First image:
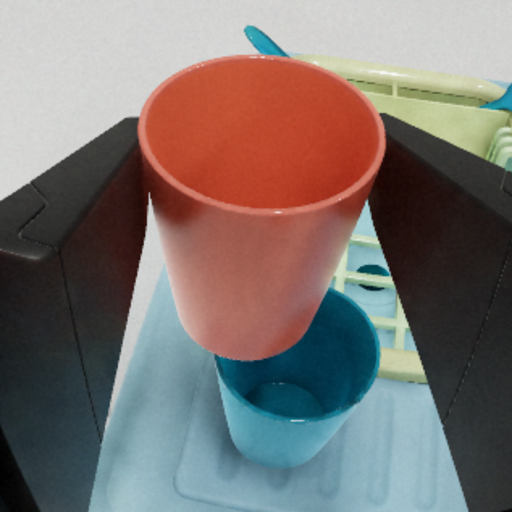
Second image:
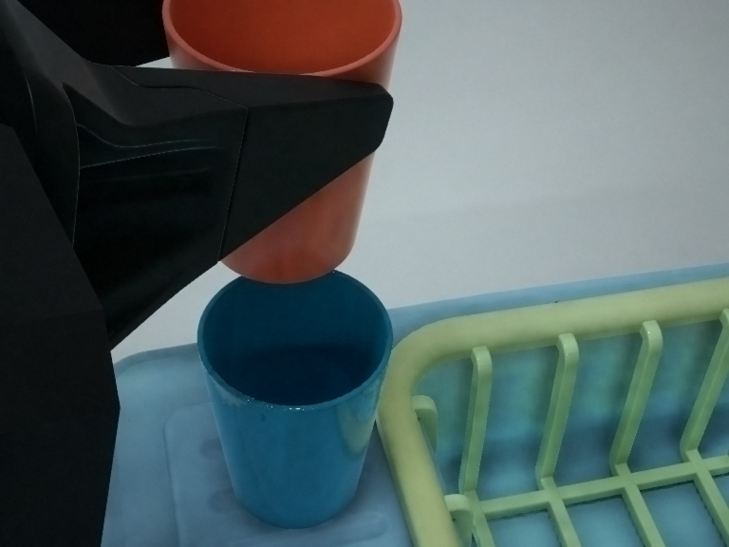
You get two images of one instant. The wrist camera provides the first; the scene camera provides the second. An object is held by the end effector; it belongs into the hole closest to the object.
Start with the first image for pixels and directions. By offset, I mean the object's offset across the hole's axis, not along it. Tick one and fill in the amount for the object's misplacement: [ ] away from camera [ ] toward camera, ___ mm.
Away from camera, 1 mm
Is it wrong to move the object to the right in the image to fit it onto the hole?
No
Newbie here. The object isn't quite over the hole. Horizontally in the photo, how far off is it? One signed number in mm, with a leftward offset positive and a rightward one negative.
+14 mm
